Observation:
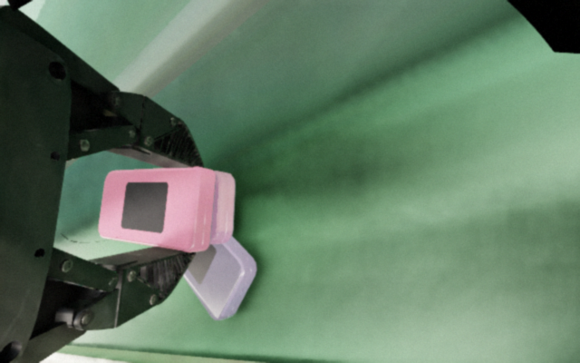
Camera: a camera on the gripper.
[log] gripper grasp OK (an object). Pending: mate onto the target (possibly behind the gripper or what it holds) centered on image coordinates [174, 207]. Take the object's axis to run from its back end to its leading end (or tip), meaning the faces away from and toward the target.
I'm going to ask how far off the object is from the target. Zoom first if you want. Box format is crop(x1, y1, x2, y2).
crop(90, 100, 270, 280)
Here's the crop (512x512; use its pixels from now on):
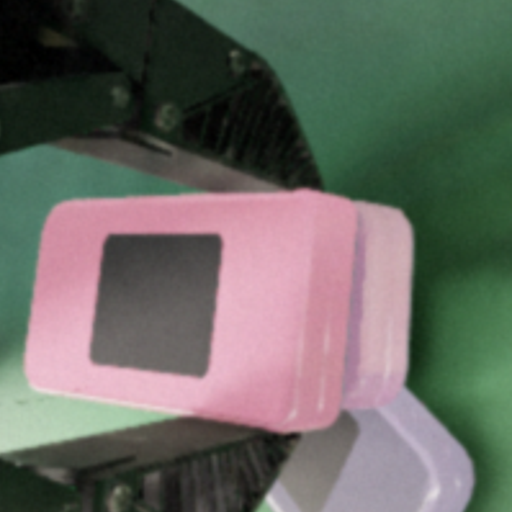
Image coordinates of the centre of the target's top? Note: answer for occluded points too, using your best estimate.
x=240, y=305
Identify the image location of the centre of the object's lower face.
x=206, y=304
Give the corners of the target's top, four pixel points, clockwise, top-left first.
x=154, y=226, x=372, y=197, x=359, y=413, x=137, y=389
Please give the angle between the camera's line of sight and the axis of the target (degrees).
58
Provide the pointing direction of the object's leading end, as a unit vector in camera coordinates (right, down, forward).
[0.47, 0.13, 0.87]
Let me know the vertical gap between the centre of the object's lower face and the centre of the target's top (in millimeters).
14.7
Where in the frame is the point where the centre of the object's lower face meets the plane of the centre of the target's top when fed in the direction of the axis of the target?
x=256, y=307
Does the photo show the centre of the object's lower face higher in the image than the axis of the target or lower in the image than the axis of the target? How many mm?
0.4 mm lower
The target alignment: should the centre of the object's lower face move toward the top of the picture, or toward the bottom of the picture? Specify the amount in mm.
0.4 mm up
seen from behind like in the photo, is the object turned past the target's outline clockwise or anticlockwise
clockwise
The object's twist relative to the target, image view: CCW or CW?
CW
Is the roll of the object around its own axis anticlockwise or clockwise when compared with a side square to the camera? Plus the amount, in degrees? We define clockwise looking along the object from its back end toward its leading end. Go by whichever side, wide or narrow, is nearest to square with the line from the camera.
0 degrees
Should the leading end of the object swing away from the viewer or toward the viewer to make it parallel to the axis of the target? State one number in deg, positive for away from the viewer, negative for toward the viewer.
-7
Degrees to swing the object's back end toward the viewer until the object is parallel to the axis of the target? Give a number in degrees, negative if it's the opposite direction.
-7
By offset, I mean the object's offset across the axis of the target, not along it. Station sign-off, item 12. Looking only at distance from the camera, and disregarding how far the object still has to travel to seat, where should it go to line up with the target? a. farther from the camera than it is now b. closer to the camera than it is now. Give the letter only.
a
